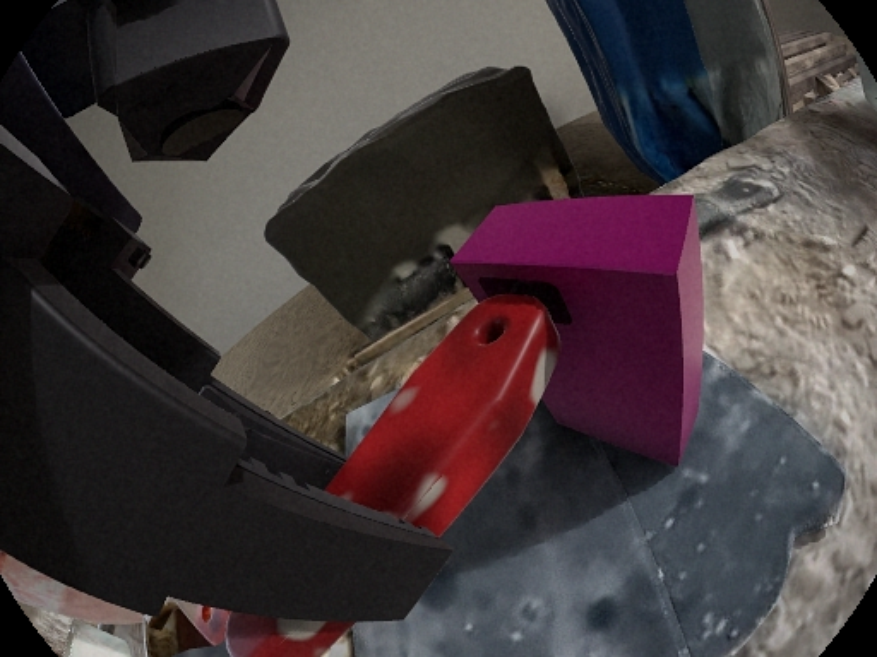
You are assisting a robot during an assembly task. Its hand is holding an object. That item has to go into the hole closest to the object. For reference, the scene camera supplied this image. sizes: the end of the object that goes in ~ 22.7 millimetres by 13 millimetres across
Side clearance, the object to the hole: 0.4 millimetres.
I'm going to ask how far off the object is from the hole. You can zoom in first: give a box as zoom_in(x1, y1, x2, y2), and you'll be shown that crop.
zoom_in(280, 240, 650, 610)
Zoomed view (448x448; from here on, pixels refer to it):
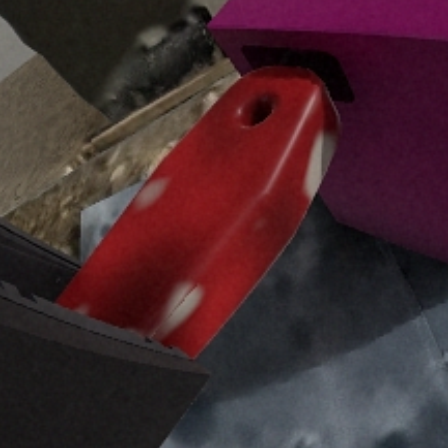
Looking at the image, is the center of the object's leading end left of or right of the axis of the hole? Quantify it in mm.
Right, 2.3 mm
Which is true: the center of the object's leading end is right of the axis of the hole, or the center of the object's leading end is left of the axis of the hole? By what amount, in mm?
Right, 2.3 mm
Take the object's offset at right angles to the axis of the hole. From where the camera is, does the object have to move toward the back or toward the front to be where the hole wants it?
back
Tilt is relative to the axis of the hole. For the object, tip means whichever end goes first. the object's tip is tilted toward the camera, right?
no
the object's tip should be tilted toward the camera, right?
yes
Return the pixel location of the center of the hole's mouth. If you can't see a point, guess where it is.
[295, 72]
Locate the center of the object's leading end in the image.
[301, 85]
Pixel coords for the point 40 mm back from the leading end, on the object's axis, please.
[172, 263]
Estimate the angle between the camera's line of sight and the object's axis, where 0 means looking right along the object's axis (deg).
58°
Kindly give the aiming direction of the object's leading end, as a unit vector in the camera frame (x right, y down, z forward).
[0.59, -0.72, 0.36]
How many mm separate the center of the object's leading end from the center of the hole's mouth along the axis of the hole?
2.3 mm
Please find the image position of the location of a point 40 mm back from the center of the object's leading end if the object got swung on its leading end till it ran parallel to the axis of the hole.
[178, 267]
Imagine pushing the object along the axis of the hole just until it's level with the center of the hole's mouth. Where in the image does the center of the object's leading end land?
[307, 76]
